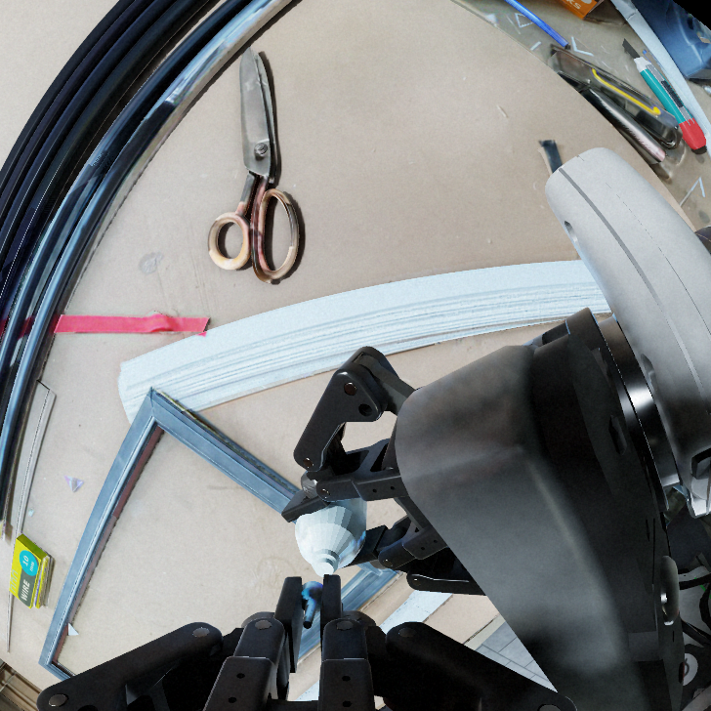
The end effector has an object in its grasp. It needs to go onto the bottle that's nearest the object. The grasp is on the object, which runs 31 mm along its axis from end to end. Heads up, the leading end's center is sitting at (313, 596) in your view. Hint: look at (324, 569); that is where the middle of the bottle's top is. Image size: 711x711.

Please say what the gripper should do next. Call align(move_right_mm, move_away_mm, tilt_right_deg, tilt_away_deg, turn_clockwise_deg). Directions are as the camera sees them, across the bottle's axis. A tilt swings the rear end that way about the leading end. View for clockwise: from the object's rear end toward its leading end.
align(3.2, 6.4, 2, 22, 0)
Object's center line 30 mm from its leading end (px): (306, 622)
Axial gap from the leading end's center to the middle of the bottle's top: 28.2 mm
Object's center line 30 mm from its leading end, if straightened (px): (305, 648)
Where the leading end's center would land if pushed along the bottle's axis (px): (319, 558)
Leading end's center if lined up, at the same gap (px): (319, 608)
